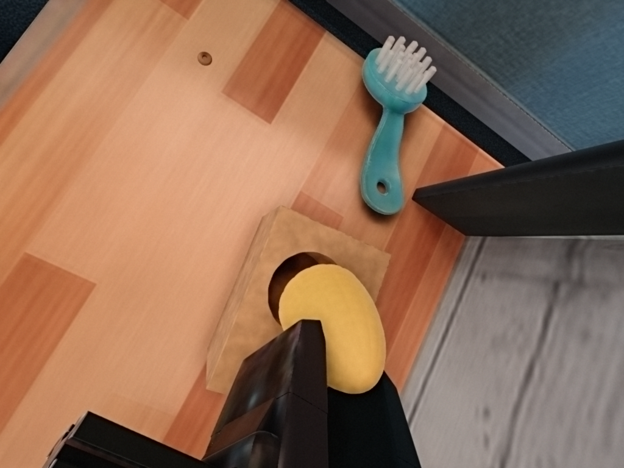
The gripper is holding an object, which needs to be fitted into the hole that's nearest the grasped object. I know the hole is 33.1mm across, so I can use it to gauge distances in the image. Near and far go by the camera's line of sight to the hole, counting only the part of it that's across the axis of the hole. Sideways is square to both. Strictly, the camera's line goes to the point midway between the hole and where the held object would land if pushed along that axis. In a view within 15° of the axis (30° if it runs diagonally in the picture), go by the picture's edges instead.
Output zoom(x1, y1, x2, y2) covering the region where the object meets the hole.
zoom(180, 220, 390, 430)
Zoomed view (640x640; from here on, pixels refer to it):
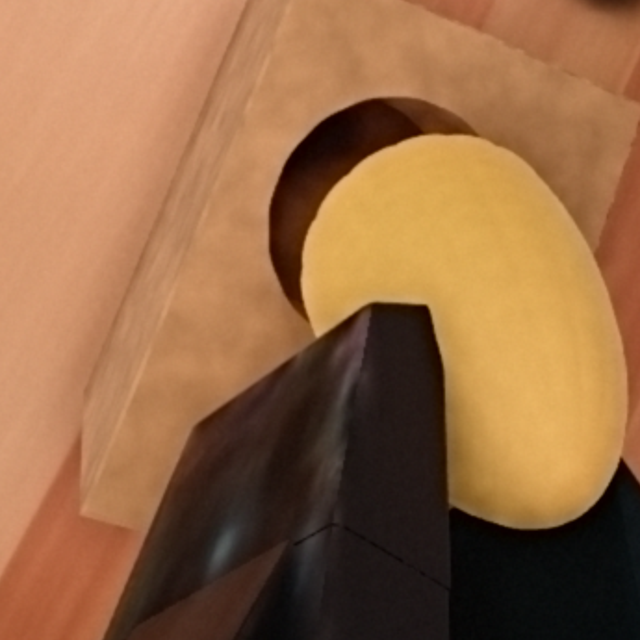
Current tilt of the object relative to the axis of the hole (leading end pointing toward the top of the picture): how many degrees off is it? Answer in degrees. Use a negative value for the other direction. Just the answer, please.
15
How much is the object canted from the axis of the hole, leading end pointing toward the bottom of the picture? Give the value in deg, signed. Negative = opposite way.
-15
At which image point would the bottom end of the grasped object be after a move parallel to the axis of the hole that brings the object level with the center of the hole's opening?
(407, 247)
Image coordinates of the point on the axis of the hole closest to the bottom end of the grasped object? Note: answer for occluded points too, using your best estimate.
(420, 235)
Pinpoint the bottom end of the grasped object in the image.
(434, 261)
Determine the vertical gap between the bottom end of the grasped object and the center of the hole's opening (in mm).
10.9
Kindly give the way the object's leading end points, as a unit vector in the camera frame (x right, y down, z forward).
[-0.22, -0.21, 0.95]
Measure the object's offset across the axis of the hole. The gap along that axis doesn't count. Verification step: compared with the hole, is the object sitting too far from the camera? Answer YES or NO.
YES
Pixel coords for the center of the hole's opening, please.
(394, 223)
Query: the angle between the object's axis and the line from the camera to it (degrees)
29
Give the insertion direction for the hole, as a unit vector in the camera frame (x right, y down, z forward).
[-0.30, 0.05, 0.95]
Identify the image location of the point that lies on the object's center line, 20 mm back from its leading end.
(484, 345)
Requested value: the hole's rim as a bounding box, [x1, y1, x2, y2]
[268, 97, 510, 352]
